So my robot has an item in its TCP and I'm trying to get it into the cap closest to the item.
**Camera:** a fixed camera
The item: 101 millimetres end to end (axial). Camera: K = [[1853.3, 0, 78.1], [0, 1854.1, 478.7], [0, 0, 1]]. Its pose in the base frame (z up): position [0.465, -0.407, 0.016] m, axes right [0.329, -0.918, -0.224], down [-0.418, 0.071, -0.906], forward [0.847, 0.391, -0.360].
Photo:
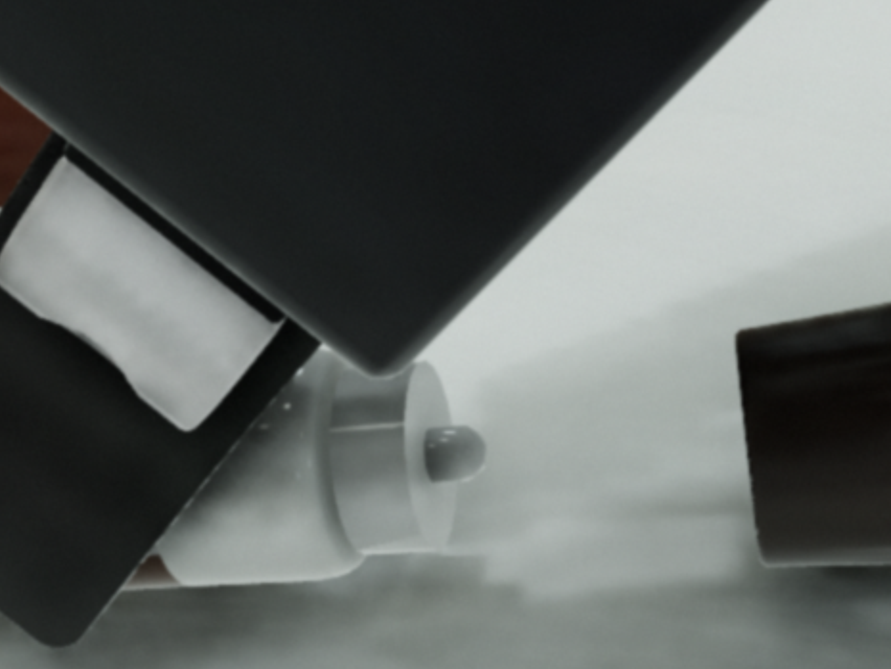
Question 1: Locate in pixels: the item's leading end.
[486, 450]
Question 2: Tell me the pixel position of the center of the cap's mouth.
[747, 448]
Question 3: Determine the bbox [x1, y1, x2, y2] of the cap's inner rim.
[735, 341, 759, 555]
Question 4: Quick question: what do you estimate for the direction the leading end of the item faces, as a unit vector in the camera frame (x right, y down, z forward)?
[0.90, -0.07, -0.43]
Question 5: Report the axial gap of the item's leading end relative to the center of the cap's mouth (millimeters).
16.9 mm
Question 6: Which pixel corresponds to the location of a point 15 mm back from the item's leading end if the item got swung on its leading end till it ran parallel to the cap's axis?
[276, 473]
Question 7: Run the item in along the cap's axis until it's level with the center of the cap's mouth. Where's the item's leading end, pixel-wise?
[744, 422]
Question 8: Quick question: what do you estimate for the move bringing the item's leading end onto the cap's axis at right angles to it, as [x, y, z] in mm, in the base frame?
[0.5, 0.0, -2.1]
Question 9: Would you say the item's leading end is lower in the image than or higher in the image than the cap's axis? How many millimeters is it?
higher, 1.8 mm
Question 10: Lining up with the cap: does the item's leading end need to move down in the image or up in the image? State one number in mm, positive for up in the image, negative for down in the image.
-1.8
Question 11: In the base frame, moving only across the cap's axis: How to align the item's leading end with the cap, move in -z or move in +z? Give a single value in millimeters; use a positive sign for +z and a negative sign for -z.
-2.1
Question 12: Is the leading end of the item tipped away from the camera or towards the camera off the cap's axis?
towards
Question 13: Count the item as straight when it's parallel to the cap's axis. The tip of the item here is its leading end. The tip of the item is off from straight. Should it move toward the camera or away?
away
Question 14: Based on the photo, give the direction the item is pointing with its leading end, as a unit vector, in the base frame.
[-0.04, -1.00, 0.02]
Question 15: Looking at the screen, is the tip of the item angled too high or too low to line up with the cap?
Too low
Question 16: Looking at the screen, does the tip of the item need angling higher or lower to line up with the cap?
Higher
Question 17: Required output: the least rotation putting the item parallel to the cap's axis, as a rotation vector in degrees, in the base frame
[1, 0, 7]
